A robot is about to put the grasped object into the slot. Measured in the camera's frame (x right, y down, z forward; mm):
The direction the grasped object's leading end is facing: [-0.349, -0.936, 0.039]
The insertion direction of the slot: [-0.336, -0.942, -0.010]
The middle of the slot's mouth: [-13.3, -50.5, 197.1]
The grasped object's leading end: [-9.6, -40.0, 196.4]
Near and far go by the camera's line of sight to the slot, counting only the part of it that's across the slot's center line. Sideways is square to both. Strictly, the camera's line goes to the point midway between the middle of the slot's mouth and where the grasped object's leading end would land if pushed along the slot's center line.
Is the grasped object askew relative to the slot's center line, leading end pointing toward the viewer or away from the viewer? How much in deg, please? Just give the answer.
away, 2.8°

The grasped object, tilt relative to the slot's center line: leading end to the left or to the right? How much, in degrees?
left, 0.8°

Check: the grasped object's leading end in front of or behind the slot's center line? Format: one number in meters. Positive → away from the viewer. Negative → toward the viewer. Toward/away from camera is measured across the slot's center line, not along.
-0.0008
